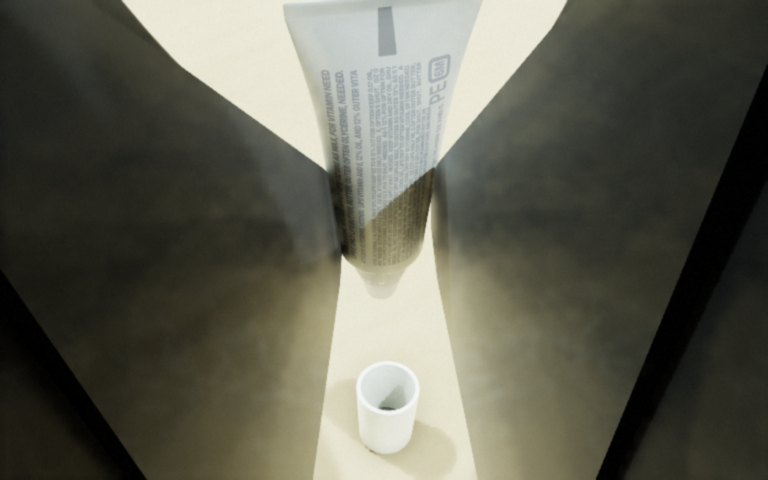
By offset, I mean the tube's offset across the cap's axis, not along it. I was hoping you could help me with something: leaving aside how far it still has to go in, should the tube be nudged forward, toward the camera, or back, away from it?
forward

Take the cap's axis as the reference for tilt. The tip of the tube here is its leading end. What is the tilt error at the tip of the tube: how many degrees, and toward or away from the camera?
12° away from the camera

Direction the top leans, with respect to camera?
Toward the camera.

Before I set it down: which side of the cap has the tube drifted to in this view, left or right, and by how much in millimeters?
Left, 3 millimeters
